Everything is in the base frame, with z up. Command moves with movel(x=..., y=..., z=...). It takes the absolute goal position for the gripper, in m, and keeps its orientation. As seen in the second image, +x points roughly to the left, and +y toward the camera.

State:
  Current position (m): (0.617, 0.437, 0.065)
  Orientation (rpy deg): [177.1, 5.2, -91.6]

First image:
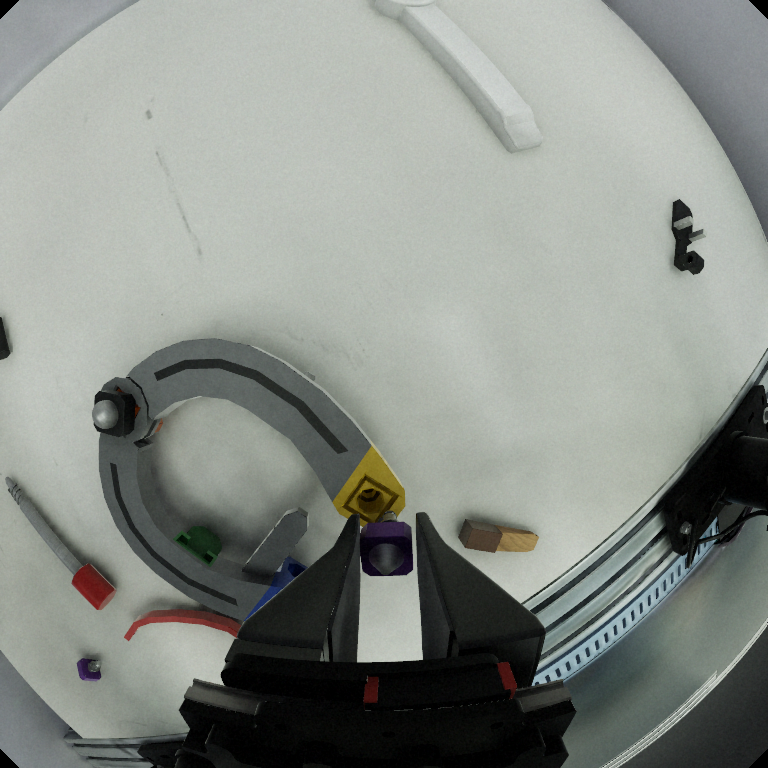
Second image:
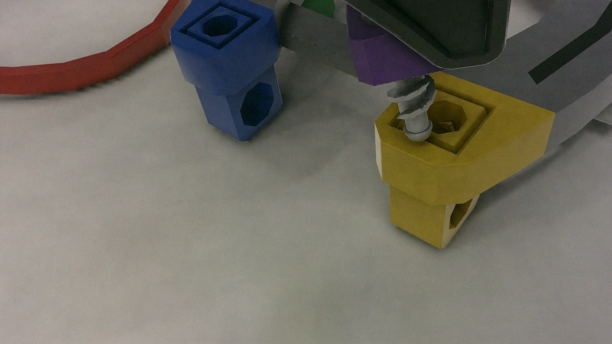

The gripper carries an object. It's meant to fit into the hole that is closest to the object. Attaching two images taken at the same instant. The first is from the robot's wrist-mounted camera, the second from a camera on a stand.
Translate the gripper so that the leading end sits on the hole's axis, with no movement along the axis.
movel(x=0.610, y=0.428, z=0.065)
